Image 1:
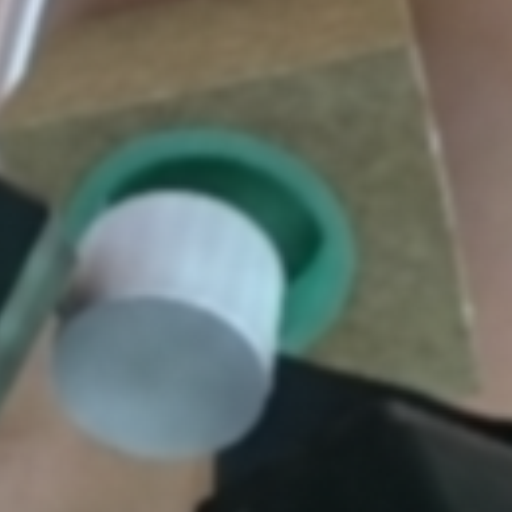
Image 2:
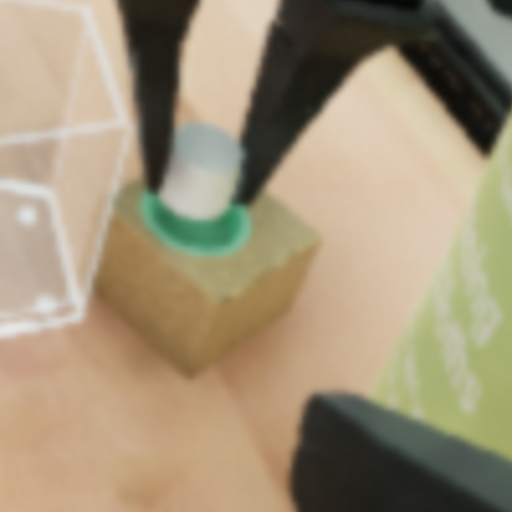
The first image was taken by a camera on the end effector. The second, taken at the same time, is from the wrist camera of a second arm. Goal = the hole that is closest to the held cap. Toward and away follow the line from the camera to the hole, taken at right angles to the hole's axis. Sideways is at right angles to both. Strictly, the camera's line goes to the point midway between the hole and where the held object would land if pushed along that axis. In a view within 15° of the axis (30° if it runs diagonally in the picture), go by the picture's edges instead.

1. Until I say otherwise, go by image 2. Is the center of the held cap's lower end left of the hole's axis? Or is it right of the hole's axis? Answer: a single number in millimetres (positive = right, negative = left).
-3.2
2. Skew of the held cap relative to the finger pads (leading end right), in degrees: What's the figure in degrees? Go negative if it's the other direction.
0
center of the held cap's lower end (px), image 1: [178, 278]
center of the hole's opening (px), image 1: [206, 259]
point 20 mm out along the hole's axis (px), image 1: [184, 362]
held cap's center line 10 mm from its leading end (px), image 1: [167, 333]
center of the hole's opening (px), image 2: [196, 214]
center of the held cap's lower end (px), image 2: [192, 192]
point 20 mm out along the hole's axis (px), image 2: [212, 164]
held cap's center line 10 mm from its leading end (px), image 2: [200, 167]
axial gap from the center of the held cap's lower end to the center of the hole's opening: 7.6 mm
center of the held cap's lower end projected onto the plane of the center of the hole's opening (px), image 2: [186, 211]
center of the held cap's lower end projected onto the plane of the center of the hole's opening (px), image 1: [187, 243]
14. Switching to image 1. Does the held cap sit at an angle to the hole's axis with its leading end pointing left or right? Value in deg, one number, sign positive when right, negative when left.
-1
